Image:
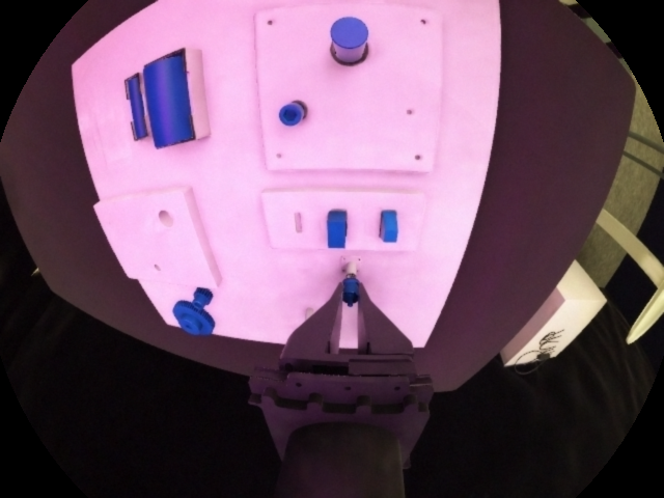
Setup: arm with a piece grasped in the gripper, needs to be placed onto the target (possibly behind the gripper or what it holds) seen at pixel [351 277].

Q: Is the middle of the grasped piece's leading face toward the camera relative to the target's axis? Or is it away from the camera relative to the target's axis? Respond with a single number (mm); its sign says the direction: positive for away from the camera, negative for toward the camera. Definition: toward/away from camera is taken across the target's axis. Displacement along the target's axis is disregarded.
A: -4

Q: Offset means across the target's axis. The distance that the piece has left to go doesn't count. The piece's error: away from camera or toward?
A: Toward the camera.

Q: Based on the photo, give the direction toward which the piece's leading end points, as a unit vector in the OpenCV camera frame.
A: [0.08, -0.59, 0.80]

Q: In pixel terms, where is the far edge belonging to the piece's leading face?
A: (350, 290)

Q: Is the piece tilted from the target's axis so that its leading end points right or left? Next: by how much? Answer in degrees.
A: 1° right

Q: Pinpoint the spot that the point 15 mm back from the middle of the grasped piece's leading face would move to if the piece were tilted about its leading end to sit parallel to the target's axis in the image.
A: (350, 298)

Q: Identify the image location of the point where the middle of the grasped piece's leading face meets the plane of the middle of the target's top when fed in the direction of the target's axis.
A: (351, 273)

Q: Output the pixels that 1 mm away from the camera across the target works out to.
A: 0.9

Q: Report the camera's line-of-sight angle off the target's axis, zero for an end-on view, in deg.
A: 43

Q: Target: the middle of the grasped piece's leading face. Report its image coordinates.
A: (350, 283)

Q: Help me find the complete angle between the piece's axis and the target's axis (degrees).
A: 1
